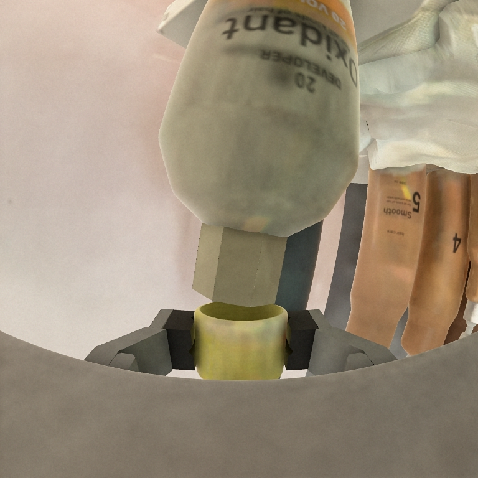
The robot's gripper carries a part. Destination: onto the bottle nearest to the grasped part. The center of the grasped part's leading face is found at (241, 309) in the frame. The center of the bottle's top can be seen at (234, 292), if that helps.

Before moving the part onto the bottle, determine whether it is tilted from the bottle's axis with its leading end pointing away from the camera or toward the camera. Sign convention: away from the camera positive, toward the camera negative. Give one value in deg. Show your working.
Leading end at (241, 309)
20 mm back along its center line: (240, 358)
If it were straight, that would be at (232, 355)
The difference has a component of 2.4 px toward the camera
At about 1.29 px/mm, that's 2.4 / 1.29 = 1.9 mm
Its tail end leans asin(1.9 / 20) = 5° that way, so its leading end points away from the camera
So: +5
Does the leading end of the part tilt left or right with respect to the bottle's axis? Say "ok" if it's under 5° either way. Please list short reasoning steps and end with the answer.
Leading end at (241, 309)
20 mm back along its center line: (240, 358)
If it were straight, that would be at (232, 355)
The difference has a component of 7.9 px right
At about 2.6 px/mm, that's 7.9 / 2.6 = 3.0 mm
Its tail end leans asin(3.0 / 20) = 9° that way, so its leading end points left
So: Left
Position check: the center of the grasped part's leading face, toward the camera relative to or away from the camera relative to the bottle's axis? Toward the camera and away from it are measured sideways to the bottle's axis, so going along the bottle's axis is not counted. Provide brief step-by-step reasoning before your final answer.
Leading end at (241, 309), bottle at (234, 292)
Gap along the axis ≈ 7.5 mm
Pushed straight on, it lands at (244, 289)
Its miss has a component of 4.2 px away from the camera
Scale that way ≈ 0.75 px/mm
Offset = 4.2 / 0.75 = 5.6 mm
So: Away
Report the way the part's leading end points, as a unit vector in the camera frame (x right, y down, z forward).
[0.01, -1.00, 0.05]
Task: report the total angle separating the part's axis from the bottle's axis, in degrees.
10°
